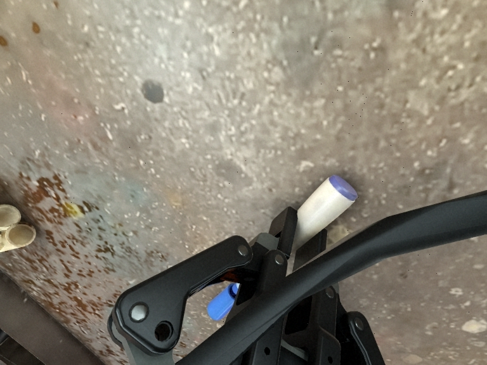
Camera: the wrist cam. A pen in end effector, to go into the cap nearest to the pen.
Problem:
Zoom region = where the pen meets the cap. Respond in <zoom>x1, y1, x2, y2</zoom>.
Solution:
<zoom>180, 240, 280, 340</zoom>
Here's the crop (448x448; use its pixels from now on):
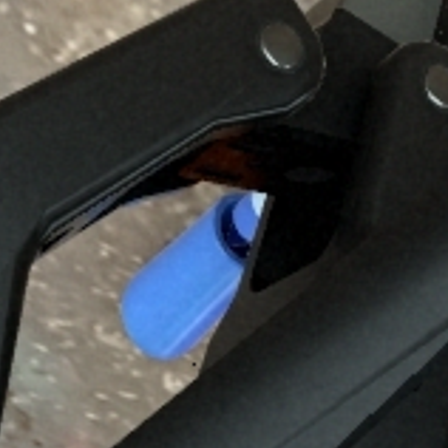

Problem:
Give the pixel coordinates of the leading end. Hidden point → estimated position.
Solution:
(230, 242)

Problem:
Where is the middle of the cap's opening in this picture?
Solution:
(247, 230)

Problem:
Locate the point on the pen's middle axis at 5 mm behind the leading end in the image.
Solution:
(245, 228)

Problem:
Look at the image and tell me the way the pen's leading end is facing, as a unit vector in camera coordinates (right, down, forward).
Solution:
[-0.54, 0.71, 0.45]

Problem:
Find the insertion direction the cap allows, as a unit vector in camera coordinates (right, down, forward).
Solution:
[-0.51, 0.70, 0.51]

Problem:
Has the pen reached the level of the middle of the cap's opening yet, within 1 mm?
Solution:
no

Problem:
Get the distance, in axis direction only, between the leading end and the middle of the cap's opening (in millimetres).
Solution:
4 mm

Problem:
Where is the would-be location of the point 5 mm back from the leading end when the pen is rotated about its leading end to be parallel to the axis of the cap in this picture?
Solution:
(244, 228)

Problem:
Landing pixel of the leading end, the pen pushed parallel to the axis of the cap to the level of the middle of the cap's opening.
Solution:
(221, 251)

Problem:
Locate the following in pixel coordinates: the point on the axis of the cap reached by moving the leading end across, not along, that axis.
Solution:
(256, 220)

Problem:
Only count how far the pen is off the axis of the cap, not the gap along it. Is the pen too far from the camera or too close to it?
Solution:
Too close to the camera, by 8 mm.

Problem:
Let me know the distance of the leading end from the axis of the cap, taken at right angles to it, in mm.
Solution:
8 mm
